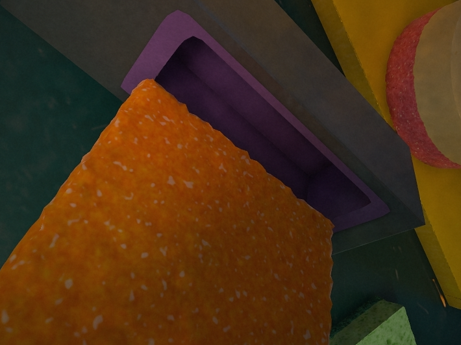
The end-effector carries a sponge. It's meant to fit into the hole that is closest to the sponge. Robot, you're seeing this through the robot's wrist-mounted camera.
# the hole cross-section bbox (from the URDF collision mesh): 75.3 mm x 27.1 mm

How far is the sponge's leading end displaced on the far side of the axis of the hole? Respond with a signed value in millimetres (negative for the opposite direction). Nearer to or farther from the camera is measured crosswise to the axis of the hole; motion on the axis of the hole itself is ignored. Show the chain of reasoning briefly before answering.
Leading end at [228, 171], hole at [260, 150]
Gap along the axis ≈ 10.3 mm
Pushed straight in, it lands at [236, 148]
Its miss has a component of 4.9 px farther from the camera
Scale that way ≈ 2.44 px/mm
Offset = 4.9 / 2.44 = 2.0 mm
=> 2.0
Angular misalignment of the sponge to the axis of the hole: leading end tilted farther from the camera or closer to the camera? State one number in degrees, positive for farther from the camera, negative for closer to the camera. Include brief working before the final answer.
If it were straight, the sponge would be seen about 46° from end-on
It's seen about 46° from end-on
Its back end leans 46 - 46 = 0°
=> 0
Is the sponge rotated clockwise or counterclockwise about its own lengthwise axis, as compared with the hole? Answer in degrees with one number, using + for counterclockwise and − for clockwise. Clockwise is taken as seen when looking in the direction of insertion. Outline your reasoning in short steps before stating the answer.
Across its leading end, its midline runs from [131, 96] to [308, 231]
Matched to the hole, that would run from [132, 94] to [305, 232]
So it's rolled about 2° counterclockwise
=> 2
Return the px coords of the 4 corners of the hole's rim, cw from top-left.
[192, 31], [374, 202], [305, 230], [139, 94]
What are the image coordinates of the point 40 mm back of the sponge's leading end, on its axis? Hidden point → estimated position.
[187, 300]
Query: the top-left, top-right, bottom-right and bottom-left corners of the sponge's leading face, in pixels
[150, 71], [335, 220], [284, 241], [115, 117]
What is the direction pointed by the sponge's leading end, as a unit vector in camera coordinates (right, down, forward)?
[0.25, -0.69, 0.67]
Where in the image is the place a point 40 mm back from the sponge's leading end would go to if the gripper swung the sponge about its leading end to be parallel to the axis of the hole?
[187, 299]
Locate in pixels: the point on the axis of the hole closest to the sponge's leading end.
[254, 173]
